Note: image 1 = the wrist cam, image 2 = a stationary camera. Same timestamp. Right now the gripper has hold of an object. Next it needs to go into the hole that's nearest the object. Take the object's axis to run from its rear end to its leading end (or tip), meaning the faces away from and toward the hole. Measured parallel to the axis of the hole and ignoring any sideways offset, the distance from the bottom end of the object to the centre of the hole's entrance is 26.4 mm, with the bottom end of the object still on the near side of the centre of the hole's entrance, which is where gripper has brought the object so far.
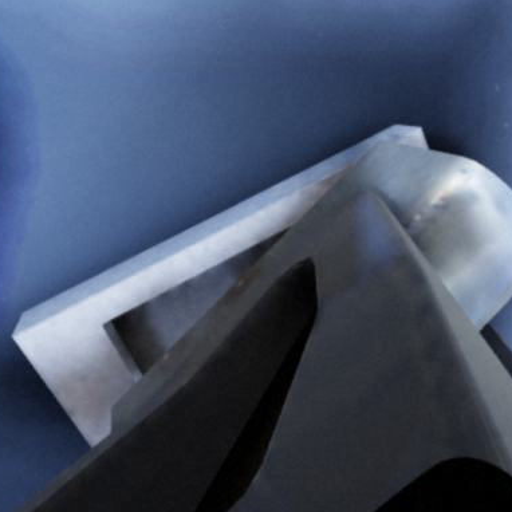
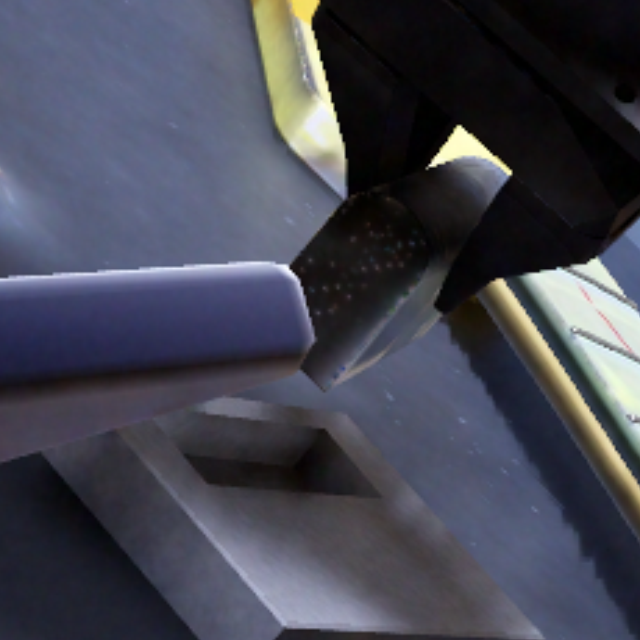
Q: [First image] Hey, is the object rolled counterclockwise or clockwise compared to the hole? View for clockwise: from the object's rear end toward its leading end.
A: counterclockwise
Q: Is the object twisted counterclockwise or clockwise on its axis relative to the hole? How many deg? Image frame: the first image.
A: 18.5° counterclockwise
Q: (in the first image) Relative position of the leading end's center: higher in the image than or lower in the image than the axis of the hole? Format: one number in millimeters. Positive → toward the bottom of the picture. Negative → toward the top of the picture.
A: -5.7
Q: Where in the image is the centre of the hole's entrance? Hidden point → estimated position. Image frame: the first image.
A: (262, 293)
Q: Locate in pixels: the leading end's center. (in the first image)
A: (284, 308)
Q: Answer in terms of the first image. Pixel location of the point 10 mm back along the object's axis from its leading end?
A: (299, 330)
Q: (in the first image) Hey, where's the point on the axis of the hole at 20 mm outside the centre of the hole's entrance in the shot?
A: (285, 325)
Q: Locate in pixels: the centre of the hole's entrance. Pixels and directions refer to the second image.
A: (268, 455)
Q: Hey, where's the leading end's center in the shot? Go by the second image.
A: (338, 330)
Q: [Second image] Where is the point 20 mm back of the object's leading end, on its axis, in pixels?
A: (405, 252)
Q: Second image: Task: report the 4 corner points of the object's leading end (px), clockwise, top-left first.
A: (243, 318), (350, 273), (426, 342), (324, 393)
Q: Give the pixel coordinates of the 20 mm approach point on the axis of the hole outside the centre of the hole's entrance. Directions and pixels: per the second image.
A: (334, 377)
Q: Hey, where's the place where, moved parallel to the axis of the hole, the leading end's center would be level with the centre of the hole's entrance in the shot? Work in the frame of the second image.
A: (251, 434)
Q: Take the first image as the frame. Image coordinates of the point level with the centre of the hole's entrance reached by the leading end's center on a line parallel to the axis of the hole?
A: (253, 268)
